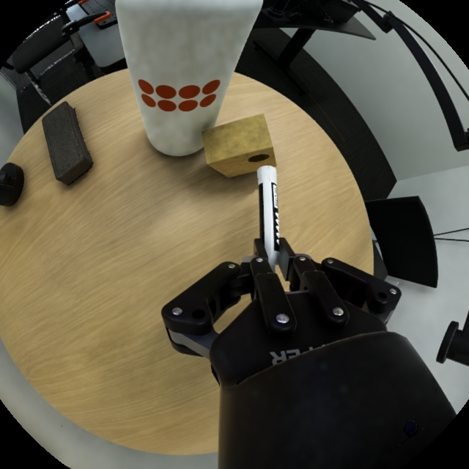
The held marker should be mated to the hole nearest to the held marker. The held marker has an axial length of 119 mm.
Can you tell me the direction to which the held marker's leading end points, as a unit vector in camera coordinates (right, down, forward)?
[0.02, -0.97, 0.25]
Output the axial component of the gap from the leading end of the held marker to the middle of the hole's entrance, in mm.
16.0 mm
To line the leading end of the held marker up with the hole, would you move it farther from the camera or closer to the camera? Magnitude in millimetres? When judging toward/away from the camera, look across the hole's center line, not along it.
Can't tell exactly from this view: somewhere between 2.0 mm farther and 17.0 mm farther. I'd look again from closer, or from another side.
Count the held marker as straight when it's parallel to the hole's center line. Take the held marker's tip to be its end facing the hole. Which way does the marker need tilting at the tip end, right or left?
Left
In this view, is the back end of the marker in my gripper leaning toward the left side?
Yes
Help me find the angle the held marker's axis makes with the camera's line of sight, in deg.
57.2°
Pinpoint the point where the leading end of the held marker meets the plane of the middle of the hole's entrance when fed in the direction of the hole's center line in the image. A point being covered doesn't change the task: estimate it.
(263, 156)
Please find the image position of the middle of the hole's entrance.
(258, 158)
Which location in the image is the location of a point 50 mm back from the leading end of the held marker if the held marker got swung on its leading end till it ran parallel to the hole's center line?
(276, 219)
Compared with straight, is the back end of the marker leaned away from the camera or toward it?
Toward the camera
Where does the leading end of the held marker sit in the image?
(266, 170)
